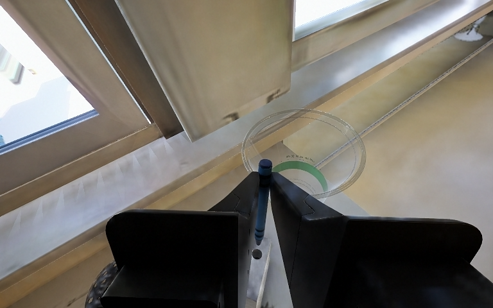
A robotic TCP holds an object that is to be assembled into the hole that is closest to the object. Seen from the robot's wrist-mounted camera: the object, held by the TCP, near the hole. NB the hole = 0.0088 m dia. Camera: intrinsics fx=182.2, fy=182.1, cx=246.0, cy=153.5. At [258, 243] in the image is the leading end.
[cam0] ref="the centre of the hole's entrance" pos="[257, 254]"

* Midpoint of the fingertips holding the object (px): [262, 180]
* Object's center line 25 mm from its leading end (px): [259, 225]
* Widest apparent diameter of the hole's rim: 11 px
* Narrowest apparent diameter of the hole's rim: 10 px
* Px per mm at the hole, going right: 1.2
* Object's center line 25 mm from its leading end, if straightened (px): [259, 225]
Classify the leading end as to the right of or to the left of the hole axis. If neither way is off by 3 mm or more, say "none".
none
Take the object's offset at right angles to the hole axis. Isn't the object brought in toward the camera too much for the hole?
No
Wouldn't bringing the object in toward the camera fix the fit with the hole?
Yes
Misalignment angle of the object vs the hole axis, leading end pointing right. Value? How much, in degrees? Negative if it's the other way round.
0
